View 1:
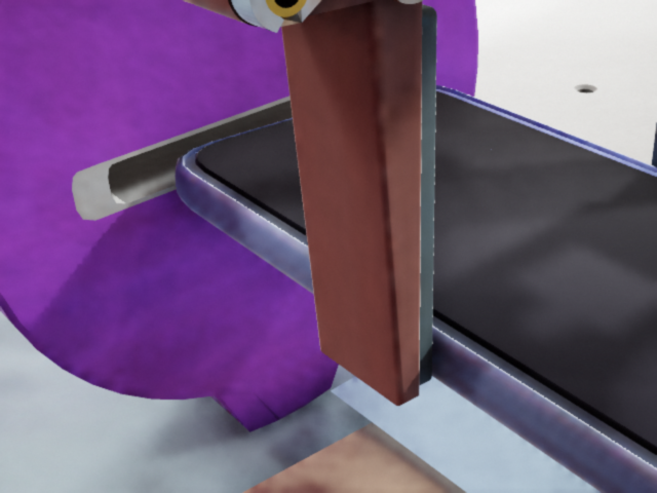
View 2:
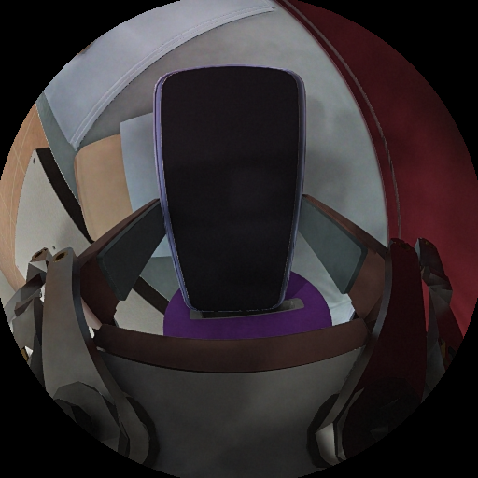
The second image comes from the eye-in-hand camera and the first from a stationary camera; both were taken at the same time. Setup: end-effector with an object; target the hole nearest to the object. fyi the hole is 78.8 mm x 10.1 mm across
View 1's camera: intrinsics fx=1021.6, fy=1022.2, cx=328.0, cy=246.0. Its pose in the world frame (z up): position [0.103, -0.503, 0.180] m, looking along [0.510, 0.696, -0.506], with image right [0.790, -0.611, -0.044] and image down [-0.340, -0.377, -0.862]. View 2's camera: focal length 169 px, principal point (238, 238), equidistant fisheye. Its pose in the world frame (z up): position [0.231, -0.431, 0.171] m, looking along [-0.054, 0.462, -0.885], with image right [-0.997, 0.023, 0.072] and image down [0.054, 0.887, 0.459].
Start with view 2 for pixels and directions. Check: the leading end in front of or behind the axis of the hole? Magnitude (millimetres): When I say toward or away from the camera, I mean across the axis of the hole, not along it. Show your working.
View 2: leading end at (234, 308), hole at (248, 310)
View 1: leading end at (301, 129), hole at (263, 130)
Let g be the gap along the axis, d the offset away from view 2's camera, and s the offset to the right in view 2
s ≈ -10.8 mm
In view 2 it looks 1.3 mm out along the axis: 0.62 g + 0.78 d + 0.05 s = 1.3
In view 1 it looks -4.6 mm across the axis (down is positive): 0.82 d + 0.58 s = -4.6
Solving: g = 0.4 mm, d = 2.0 mm
So: Behind, 2.0 mm
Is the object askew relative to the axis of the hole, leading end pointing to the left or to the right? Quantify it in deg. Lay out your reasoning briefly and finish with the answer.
Leading end at (234, 308)
50 mm back along its center line: (232, 258)
If it were straight, that would be at (231, 258)
The difference has a component of 1.0 px to the right
At about 1.58 px/mm, that's 1.0 / 1.58 = 0.6 mm
Its rear end leans asin(0.6 / 50) = 1° that way, so its leading end points to the left
So: Left, 1°
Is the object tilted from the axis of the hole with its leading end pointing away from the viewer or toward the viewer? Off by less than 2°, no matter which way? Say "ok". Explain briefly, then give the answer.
If it were straight, the object would be seen about 39° from end-on
It's seen about 39° from end-on
Its rear end leans 39 - 39 = 0°
So: ok
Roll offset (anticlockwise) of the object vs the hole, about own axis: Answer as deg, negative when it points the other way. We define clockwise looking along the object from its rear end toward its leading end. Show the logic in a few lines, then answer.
Across its leading end, its midline runs from (195, 308) to (274, 306)
Matched to the hole, that would run from (195, 310) to (273, 304)
So it's rolled about 3° clockwise
So: -3
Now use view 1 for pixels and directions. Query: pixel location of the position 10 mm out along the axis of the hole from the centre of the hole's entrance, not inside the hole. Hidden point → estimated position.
(288, 144)
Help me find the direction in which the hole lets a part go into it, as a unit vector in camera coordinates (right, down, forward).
[-0.61, -0.38, 0.70]
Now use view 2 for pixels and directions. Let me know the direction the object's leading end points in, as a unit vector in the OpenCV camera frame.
[0.01, 0.88, 0.47]
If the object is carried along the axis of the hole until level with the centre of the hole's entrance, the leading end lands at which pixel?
(234, 308)
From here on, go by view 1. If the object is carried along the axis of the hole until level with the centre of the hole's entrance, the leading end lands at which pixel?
(300, 128)
